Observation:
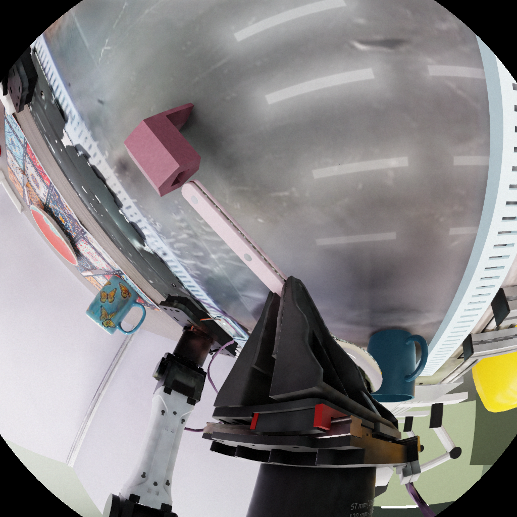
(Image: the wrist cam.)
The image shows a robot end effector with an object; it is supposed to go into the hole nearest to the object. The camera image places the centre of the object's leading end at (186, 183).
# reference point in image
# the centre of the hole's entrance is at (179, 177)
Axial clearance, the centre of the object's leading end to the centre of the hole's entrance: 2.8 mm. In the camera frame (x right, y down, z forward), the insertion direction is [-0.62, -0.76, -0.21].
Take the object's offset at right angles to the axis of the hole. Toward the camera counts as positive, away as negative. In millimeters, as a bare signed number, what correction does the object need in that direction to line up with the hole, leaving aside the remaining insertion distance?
9.0
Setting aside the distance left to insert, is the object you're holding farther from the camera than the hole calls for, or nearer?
Farther
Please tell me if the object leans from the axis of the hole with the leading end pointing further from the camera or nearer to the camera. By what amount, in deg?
3° further
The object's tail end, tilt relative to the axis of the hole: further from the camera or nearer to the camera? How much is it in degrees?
3° nearer
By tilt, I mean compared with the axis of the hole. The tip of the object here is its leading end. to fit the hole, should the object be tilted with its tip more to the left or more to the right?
right
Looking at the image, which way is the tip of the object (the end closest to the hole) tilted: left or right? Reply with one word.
left
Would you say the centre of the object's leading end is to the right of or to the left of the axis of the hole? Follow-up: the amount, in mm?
0.7 mm right
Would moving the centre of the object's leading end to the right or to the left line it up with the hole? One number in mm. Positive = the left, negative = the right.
+0.7
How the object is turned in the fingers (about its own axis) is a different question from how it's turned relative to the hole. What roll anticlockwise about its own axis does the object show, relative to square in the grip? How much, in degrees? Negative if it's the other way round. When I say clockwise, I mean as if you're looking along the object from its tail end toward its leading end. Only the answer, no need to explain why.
+15
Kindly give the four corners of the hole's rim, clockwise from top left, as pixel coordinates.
(178, 173), (190, 168), (180, 181), (170, 187)
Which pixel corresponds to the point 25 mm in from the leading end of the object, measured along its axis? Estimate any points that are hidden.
(214, 214)
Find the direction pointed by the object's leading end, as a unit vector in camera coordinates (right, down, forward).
[-0.67, -0.73, -0.17]
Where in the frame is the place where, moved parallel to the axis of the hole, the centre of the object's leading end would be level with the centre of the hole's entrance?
(183, 180)
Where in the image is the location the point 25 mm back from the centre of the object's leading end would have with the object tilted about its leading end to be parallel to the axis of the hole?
(212, 215)
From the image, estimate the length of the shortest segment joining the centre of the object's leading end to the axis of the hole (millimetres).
9.0
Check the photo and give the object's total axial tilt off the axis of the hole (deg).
4
